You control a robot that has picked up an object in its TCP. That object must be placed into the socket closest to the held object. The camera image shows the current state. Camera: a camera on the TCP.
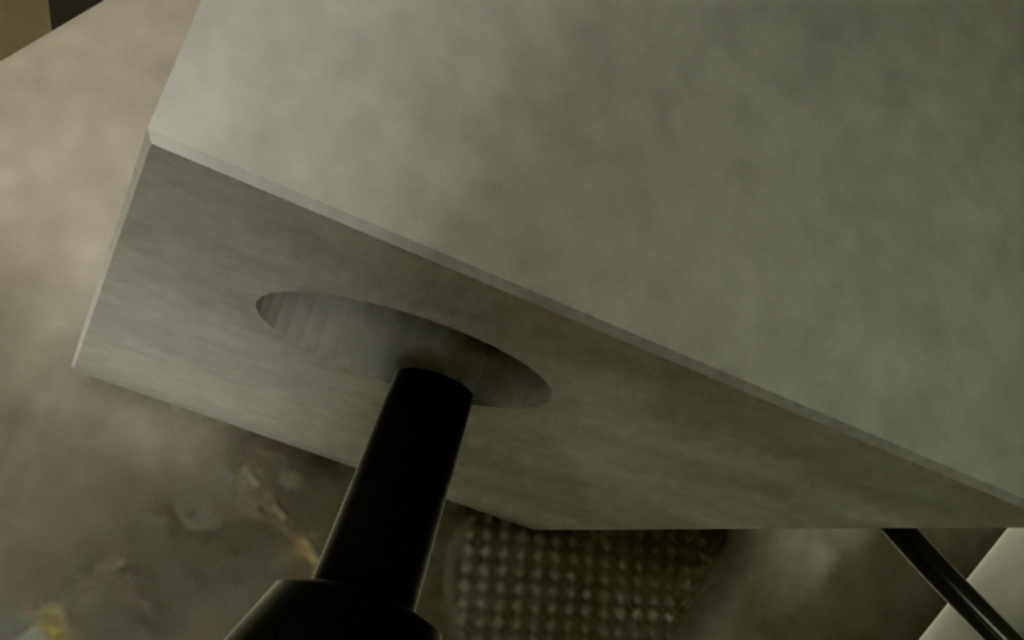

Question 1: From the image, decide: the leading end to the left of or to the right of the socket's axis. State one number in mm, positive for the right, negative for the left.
3.3
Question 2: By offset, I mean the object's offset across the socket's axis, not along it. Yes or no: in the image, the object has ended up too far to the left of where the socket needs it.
No
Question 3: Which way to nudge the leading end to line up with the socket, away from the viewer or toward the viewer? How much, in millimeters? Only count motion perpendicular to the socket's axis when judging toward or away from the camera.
0.4 mm toward
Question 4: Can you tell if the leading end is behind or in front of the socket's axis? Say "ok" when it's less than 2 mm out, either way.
ok
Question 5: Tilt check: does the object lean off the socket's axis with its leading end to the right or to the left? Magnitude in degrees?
1.3° right
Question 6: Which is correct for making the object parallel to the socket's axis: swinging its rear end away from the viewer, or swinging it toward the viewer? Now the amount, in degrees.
6.2° away
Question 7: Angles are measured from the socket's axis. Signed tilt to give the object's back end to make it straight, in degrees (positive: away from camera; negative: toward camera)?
+6.2°
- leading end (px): (434, 386)
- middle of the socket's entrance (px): (404, 354)
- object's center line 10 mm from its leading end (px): (398, 493)
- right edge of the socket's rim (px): (549, 400)
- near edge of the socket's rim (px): (414, 314)
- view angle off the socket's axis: 76.5°
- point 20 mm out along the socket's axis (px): (331, 579)
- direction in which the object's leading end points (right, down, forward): [0.28, -0.88, 0.39]
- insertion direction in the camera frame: [0.27, -0.92, 0.29]
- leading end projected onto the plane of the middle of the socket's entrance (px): (440, 367)
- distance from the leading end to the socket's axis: 3.4 mm
